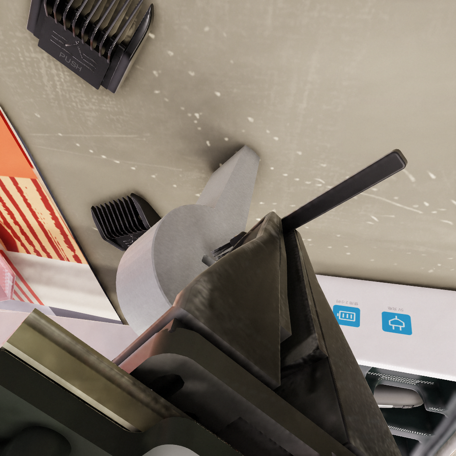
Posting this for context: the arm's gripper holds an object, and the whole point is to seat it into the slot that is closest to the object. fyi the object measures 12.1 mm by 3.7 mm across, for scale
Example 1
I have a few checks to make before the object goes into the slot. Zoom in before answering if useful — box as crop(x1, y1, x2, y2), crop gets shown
crop(190, 210, 290, 310)
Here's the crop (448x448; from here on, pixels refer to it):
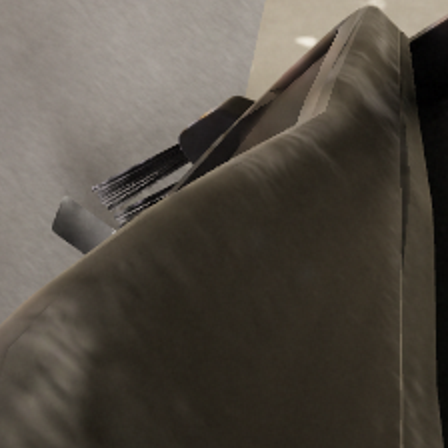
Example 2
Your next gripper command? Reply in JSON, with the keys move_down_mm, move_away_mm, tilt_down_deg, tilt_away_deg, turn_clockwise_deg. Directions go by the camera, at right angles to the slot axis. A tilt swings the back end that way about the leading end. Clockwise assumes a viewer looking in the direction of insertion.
{"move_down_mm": -0.2, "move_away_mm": -0.2, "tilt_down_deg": 0, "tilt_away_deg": 0, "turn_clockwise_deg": -24}
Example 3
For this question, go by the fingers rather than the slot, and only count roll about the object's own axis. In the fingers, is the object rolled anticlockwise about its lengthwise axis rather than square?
No
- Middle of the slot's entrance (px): (111, 250)
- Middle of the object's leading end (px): (132, 240)
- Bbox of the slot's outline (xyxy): [50, 193, 169, 306]
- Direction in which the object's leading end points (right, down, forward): [-0.61, 0.41, 0.67]
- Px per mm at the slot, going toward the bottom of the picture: 11.0
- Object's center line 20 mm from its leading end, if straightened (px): (279, 154)
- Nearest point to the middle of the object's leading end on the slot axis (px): (130, 239)
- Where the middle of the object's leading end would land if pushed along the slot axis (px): (113, 251)
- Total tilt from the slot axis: 0°
